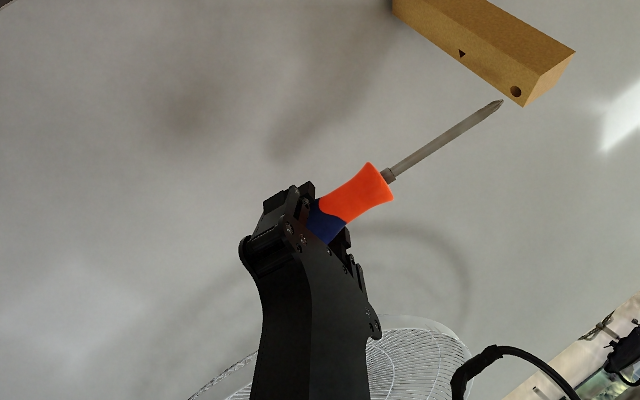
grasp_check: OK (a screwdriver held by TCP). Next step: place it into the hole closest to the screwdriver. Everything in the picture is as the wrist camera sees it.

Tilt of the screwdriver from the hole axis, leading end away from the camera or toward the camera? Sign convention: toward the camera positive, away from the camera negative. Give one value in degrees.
+16

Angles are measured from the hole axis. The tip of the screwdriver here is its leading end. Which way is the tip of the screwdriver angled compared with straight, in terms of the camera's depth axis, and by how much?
Toward the camera, 16°

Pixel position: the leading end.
[503, 100]

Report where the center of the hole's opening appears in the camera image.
[515, 91]

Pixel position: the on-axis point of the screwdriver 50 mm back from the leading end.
[427, 149]

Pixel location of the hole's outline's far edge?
[511, 94]

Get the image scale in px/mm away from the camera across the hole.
1.3

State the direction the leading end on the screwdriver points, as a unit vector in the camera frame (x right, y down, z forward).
[0.81, -0.55, -0.19]

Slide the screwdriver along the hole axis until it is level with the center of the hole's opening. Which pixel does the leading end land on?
[516, 91]
